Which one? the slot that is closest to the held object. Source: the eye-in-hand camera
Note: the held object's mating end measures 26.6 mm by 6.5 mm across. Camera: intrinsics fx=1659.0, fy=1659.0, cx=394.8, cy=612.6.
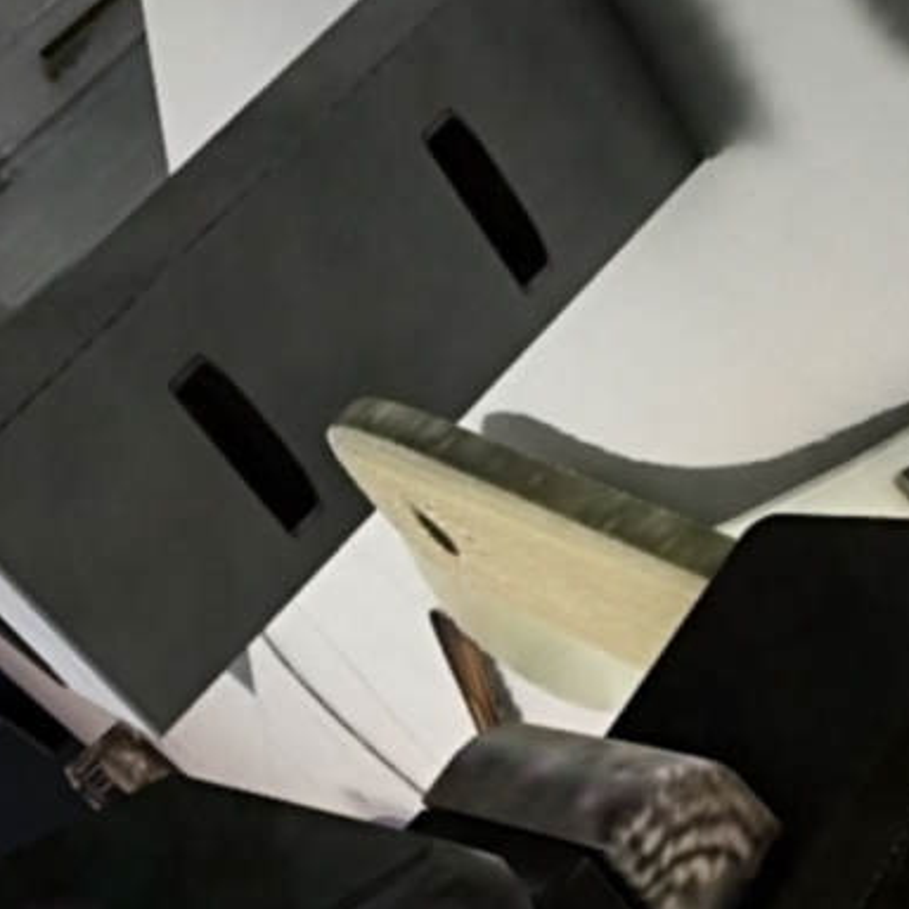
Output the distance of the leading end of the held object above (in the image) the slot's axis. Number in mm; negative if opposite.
-0.2
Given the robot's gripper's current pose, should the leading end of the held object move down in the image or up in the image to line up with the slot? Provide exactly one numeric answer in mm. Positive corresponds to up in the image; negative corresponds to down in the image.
0.2
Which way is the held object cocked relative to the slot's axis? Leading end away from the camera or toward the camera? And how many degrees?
Away, 4°
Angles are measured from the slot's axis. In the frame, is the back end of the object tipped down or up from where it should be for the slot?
down
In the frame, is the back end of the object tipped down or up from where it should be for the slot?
down
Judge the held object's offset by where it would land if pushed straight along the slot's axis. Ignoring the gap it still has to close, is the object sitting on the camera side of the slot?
No
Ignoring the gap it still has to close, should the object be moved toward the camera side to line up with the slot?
Yes
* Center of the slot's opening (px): [251, 445]
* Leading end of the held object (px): [373, 470]
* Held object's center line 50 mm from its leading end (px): [586, 555]
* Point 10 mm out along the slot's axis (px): [284, 452]
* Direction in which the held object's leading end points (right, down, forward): [-0.44, -0.25, 0.86]
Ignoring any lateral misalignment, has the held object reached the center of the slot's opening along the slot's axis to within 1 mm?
No
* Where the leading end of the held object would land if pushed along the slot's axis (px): [267, 450]
